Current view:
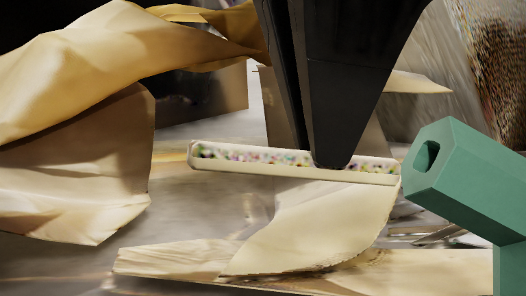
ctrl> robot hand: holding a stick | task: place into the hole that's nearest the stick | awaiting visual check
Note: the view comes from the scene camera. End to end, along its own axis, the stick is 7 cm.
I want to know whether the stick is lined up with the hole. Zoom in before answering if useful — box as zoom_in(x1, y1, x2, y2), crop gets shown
zoom_in(280, 60, 480, 260)
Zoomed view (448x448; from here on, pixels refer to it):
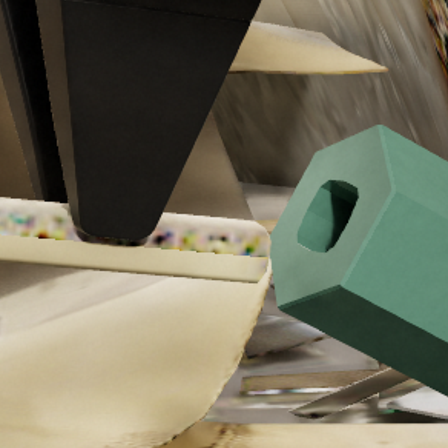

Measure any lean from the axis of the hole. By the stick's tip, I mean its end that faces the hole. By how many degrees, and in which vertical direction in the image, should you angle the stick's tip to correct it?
20° down

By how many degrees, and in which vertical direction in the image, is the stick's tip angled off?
20° up

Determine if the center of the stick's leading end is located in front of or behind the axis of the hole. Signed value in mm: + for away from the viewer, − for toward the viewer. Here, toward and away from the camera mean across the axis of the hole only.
2.6

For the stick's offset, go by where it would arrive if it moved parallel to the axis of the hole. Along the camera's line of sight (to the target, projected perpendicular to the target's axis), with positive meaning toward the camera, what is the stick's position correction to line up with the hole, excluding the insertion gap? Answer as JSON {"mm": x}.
{"mm": 2.6}
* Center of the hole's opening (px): (327, 215)
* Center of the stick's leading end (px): (258, 252)
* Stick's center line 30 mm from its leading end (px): (70, 235)
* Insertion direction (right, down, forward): [0.84, 0.43, 0.33]
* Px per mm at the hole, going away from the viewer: 3.2
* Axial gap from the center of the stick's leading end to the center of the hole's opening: 5.8 mm
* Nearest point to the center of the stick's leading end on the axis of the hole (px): (296, 199)
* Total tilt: 20 degrees
